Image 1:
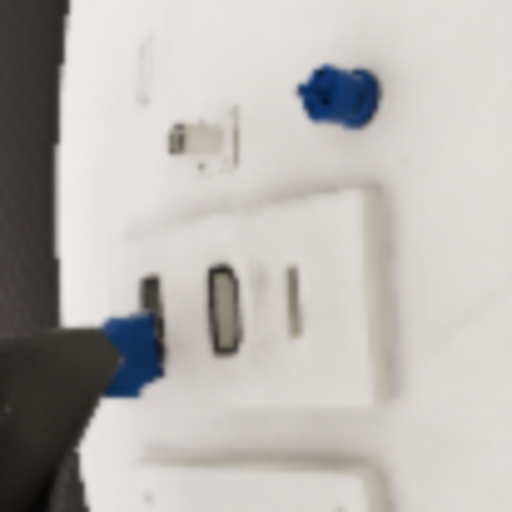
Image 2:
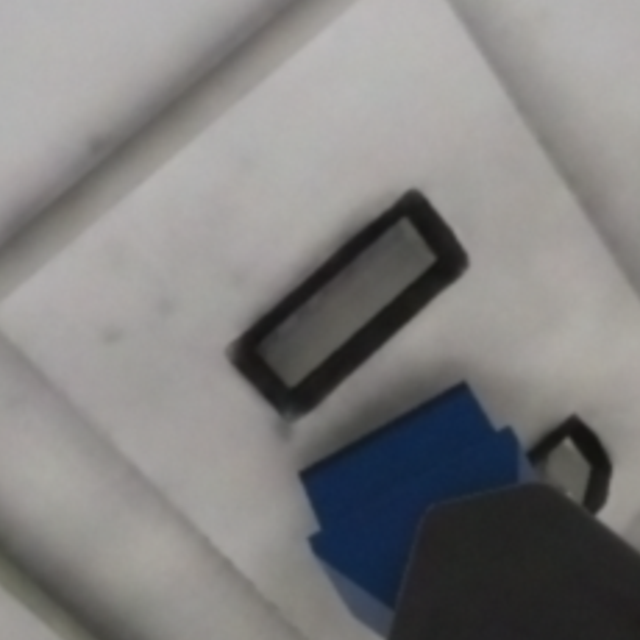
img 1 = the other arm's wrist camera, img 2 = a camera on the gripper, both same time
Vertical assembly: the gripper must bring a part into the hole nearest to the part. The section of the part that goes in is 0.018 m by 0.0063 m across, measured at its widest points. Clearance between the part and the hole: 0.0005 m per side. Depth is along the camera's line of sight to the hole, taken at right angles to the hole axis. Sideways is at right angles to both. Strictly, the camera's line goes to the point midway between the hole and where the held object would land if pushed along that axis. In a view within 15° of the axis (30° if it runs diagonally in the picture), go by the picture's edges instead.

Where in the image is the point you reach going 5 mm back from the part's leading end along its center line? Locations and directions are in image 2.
(410, 480)
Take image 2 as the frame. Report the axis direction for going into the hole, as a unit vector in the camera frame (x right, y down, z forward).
[-0.46, -0.34, 0.82]
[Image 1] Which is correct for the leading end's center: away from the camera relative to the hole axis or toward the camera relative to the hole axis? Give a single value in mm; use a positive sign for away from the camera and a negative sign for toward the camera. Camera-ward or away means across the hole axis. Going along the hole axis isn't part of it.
-10.5
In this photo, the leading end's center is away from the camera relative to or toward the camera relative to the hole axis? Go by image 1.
Toward
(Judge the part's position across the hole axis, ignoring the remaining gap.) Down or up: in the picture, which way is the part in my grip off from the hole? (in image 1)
down
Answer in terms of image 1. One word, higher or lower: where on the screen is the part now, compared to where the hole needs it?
lower
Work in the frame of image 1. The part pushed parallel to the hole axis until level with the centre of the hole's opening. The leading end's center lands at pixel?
(173, 339)
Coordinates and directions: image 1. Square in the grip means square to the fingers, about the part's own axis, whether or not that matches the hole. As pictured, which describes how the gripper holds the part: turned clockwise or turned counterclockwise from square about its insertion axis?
It's held turned clockwise from square.
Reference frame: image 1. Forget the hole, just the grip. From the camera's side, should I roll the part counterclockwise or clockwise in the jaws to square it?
counterclockwise
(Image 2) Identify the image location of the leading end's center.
(394, 448)
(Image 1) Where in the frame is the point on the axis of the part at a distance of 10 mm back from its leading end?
(127, 355)
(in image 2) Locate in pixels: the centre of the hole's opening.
(349, 304)
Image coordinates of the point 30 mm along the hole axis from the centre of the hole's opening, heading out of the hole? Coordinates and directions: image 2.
(506, 456)
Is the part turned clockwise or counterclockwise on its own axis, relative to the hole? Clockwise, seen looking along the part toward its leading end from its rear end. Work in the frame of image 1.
Clockwise
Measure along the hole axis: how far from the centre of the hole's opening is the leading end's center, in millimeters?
7.5 mm
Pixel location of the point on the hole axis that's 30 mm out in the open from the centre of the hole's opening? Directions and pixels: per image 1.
(70, 334)
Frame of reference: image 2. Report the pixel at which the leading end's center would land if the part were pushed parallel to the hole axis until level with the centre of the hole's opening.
(360, 411)
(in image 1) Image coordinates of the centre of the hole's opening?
(151, 319)
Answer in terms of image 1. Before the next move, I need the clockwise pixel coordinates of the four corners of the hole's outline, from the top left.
(143, 286), (156, 283), (161, 354), (148, 355)
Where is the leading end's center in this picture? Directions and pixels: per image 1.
(153, 342)
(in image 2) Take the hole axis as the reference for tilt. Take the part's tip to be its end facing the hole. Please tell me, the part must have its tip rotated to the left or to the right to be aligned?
To the left.
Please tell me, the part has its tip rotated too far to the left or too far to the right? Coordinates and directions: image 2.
Too far to the right.
